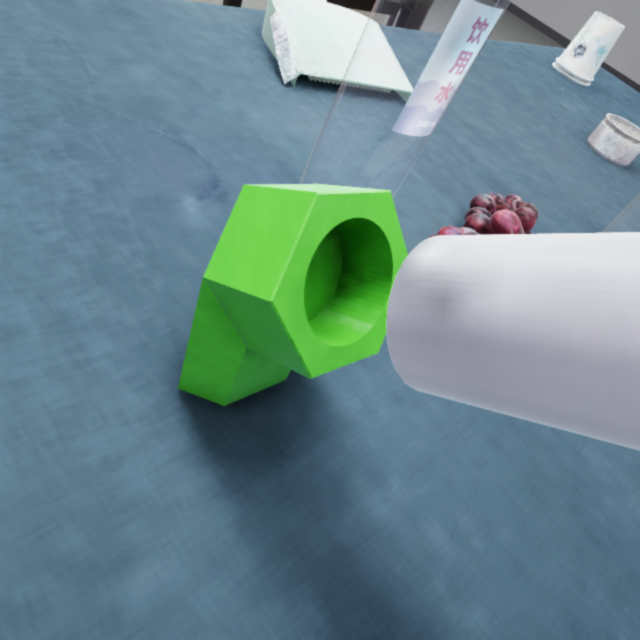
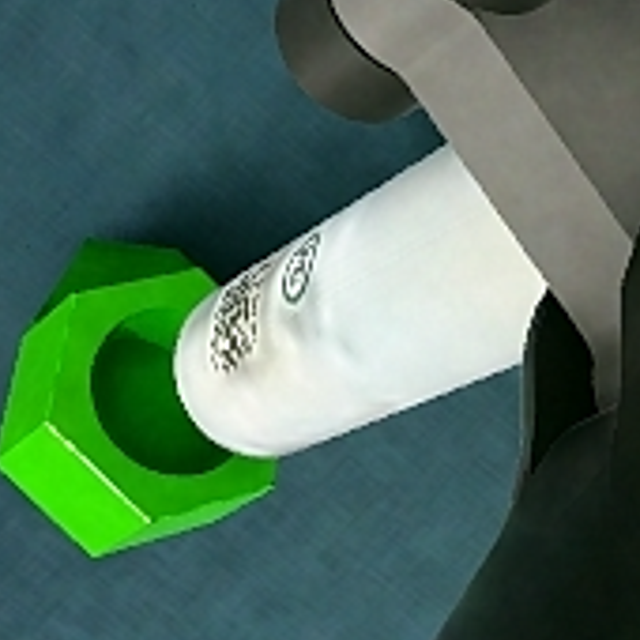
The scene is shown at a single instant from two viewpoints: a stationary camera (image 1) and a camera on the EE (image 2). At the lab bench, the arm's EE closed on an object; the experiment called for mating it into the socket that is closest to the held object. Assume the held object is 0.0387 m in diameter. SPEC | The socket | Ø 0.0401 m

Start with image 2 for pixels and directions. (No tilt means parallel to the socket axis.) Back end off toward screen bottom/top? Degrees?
Toward screen bottom, 8°
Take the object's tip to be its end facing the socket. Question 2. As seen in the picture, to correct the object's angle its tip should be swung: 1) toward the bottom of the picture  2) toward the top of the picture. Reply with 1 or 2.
1
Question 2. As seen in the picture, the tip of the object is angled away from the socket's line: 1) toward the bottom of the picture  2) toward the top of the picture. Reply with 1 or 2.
2
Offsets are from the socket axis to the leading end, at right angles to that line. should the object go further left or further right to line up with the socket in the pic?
further left
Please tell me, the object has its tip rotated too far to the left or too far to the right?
Too far to the right.
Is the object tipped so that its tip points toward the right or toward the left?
Its tip points toward the right.
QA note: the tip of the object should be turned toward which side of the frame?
Left
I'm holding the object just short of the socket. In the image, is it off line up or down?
down
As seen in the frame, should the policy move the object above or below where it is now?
Above
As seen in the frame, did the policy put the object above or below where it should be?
Below
